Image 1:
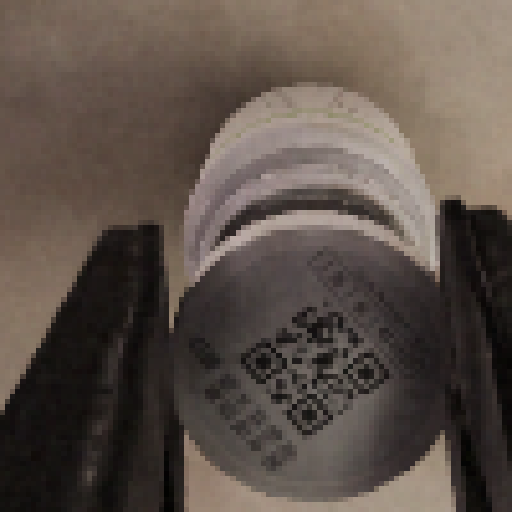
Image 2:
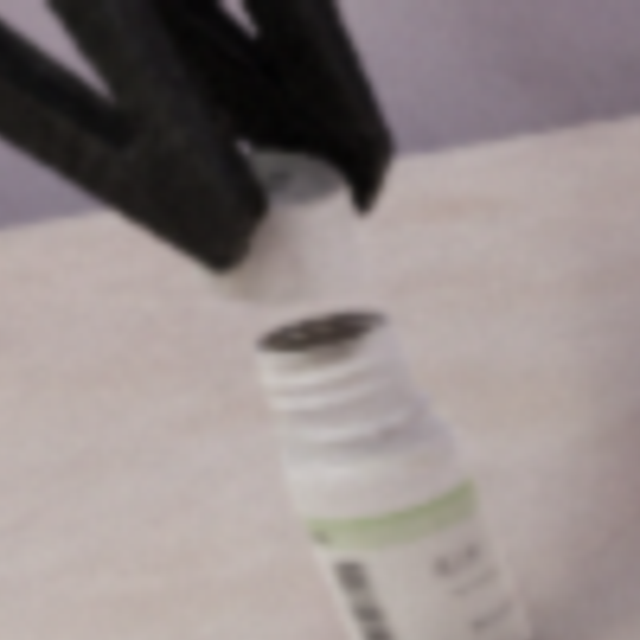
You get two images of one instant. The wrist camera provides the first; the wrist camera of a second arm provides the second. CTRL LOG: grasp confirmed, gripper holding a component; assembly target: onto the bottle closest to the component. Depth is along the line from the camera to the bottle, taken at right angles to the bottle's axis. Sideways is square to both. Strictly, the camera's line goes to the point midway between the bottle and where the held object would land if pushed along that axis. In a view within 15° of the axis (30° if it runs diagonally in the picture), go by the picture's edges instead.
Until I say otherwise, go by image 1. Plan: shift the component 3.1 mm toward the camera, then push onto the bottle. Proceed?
Not yet. Tilt the component's rear end 10° away from the camera, pivoting on its leading end. Then make that move, and slide it straight on.
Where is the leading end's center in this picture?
(314, 344)
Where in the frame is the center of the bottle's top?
(313, 290)
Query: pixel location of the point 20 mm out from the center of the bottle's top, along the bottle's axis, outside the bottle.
(315, 362)
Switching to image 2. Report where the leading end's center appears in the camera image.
(284, 272)
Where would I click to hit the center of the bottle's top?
(321, 332)
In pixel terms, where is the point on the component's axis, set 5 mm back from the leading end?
(272, 232)
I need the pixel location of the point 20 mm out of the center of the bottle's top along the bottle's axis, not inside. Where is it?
(256, 169)
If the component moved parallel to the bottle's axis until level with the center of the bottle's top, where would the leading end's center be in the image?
(308, 331)
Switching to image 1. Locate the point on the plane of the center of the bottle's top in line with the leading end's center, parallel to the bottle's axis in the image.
(314, 318)
